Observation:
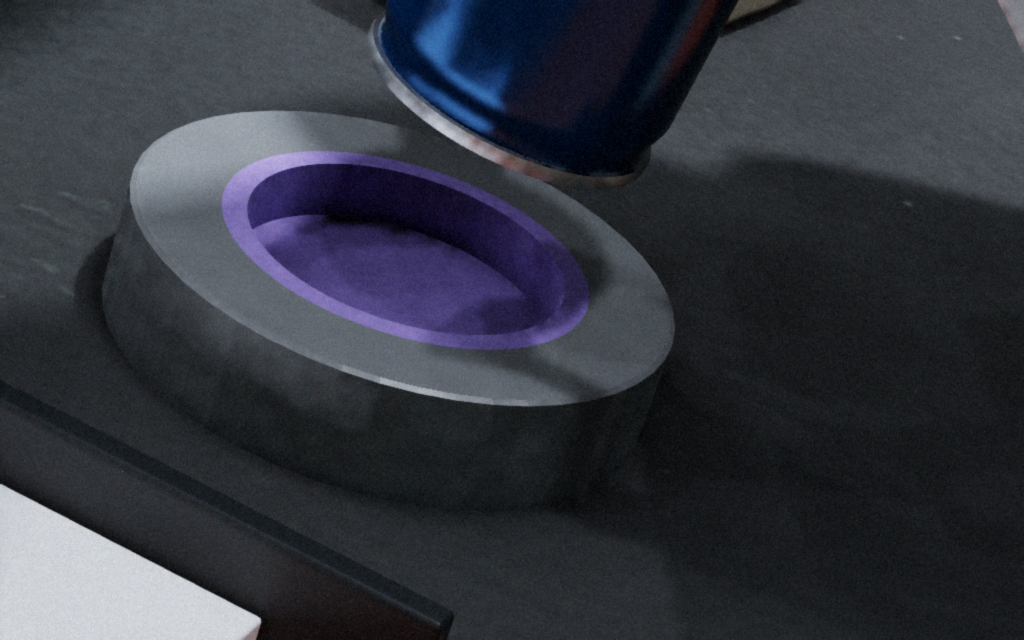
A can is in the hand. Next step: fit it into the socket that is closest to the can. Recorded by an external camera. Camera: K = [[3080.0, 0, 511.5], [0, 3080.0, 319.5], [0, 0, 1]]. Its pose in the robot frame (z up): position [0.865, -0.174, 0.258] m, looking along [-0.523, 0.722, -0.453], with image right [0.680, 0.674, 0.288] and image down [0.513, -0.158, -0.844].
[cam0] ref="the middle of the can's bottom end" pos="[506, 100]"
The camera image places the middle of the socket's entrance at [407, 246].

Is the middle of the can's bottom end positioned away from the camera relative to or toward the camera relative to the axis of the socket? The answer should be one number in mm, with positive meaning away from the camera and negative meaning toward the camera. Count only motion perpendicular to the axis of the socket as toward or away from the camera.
-4
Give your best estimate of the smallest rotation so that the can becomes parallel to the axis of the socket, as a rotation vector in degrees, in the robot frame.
[5, -6, 0]
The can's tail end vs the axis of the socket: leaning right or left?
right
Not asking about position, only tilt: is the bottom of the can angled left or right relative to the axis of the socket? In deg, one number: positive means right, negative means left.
-8
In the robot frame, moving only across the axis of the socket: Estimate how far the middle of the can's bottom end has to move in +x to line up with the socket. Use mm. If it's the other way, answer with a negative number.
-9
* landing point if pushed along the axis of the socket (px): [451, 270]
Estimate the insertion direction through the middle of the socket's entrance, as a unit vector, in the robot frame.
[0.00, 0.00, -1.00]
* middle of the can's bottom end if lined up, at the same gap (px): [461, 77]
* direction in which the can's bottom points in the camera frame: [-0.42, 0.79, 0.44]
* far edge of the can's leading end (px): [523, 45]
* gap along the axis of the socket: 33 mm
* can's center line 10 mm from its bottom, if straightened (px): [524, 48]
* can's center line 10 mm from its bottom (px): [531, 51]
